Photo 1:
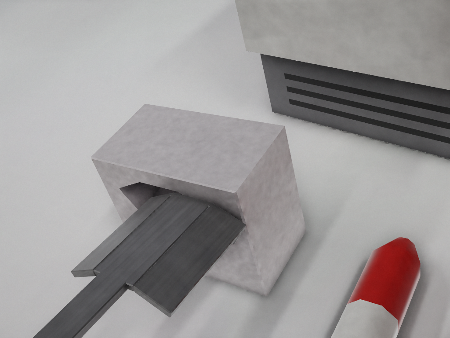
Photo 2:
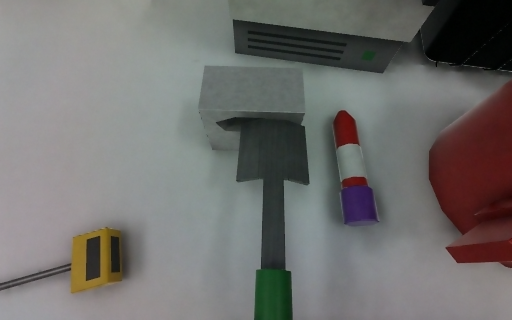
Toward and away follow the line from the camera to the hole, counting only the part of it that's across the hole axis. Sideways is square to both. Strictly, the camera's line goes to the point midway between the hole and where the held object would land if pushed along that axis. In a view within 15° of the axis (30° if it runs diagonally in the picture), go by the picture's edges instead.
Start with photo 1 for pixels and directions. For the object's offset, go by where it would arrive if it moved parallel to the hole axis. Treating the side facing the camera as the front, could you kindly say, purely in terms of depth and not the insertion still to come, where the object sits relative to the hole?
In front of it
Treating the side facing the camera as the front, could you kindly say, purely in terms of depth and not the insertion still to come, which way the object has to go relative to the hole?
Toward the back
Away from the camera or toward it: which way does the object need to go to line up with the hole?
away
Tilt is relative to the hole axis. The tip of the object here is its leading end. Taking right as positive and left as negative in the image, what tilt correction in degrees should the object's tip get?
-5.2°
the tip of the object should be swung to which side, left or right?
left
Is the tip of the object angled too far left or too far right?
Too far right
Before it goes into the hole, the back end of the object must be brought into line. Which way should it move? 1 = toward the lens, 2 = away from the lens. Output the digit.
2
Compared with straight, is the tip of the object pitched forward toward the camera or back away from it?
The tip is pitched back away from the camera.
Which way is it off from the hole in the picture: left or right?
Right
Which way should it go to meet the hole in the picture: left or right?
Left
